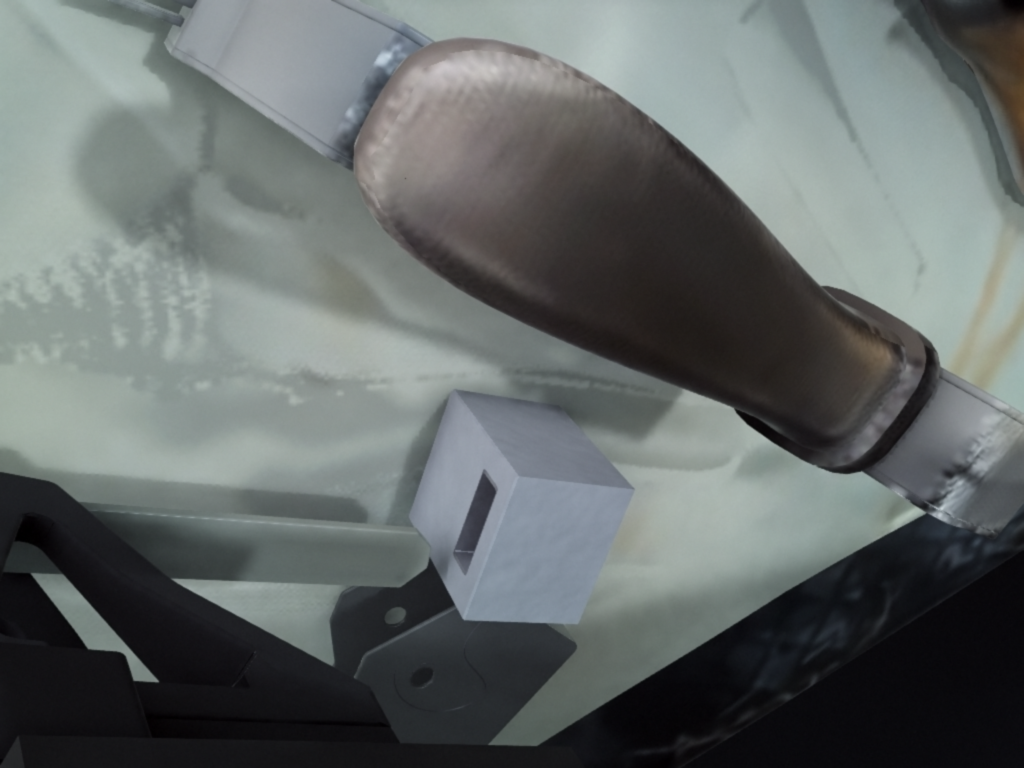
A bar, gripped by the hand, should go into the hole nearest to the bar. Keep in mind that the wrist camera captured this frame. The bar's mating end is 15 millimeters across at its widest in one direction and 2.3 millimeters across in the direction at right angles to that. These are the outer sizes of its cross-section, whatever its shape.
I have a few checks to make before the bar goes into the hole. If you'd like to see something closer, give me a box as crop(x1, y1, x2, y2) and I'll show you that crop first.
crop(150, 360, 520, 730)
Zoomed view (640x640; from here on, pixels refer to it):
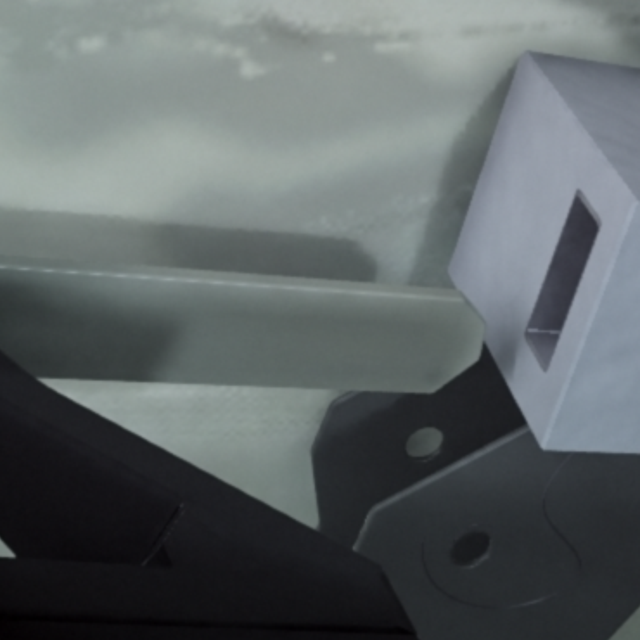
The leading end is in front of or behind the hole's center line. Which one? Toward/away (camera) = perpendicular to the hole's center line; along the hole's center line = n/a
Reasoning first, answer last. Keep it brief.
Leading end at (482, 342), hole at (561, 280)
Gap along the axis ≈ 5.7 mm
Pushed straight in, it lands at (523, 345)
Its miss has a component of 33.2 px away from the viewer
Scale that way ≈ 3.56 px/mm
Offset = 33.2 / 3.56 = 9.3 mm
Answer: behind
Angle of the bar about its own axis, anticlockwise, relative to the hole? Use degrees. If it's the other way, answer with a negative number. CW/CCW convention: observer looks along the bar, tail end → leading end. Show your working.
Across its leading end, its midline runs from (471, 367) to (493, 317)
Matched to the hole, that would run from (472, 368) to (492, 315)
So it's rolled about 4° clockwise
Answer: -4
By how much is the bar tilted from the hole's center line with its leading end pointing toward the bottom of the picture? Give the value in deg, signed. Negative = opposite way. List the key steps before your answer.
Leading end at (482, 342)
50 mm back along its center line: (80, 316)
If it were straight, that would be at (76, 315)
The difference has a component of 0.8 px toward the bottom of the picture
At about 9.11 px/mm, that's 0.8 / 9.11 = 0.1 mm
Its tail end leans asin(0.1 / 50) = 0° that way
Answer: 0
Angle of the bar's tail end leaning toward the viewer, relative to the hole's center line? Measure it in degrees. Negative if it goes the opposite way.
2
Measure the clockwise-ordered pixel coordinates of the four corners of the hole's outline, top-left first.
(576, 193), (599, 226), (546, 368), (526, 332)
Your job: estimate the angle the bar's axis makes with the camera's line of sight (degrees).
63
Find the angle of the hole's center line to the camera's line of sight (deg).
63
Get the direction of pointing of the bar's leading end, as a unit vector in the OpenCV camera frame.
[0.85, 0.14, 0.50]
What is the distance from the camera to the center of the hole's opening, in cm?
21.7 cm
